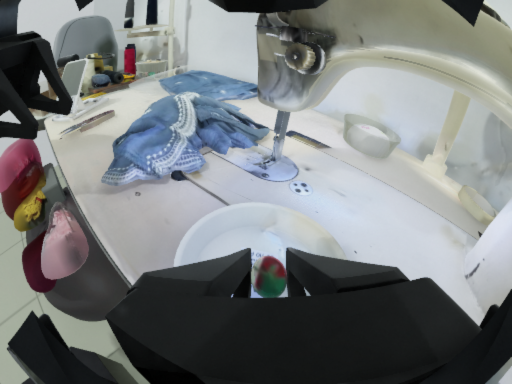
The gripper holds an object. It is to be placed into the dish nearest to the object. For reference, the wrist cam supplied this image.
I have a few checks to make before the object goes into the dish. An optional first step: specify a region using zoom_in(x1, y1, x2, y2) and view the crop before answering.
zoom_in(100, 84, 400, 384)
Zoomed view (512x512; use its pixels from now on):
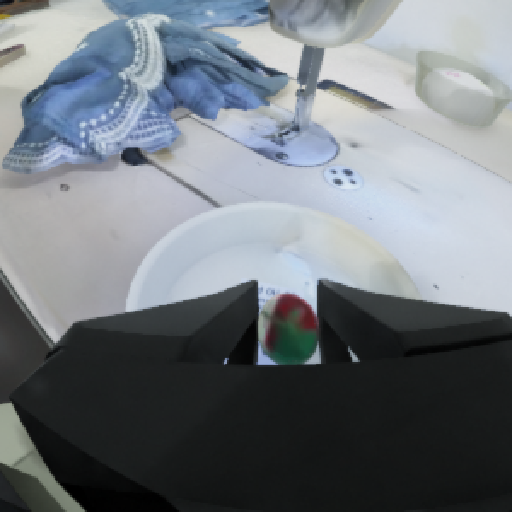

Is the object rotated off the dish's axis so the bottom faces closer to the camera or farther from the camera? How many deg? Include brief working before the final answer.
Bottom at (288, 333)
10 mm back along its center line: (287, 321)
If it were straight, that would be at (294, 317)
The difference has a component of 5.2 px closer to the camera
At about 2.78 px/mm, that's 5.2 / 2.78 = 1.9 mm
Its rear end leans asin(1.9 / 10) = 11° that way, so its bottom points farther from the camera
=> farther, 11°

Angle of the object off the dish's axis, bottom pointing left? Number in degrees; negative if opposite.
-8

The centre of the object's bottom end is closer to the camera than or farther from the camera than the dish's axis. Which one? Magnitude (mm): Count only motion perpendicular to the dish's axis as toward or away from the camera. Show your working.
Bottom at (288, 333), dish at (288, 307)
Gap along the axis ≈ 3.2 mm
Pushed straight in, it lands at (286, 338)
Its miss has a component of 29.9 px closer to the camera
Scale that way ≈ 2.48 px/mm
Offset = 29.9 / 2.48 = 12.1 mm
=> closer, 12.1 mm

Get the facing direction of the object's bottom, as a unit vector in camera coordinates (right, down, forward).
[0.05, 0.70, 0.72]

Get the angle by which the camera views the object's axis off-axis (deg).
22°

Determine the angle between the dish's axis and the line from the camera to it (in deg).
35°
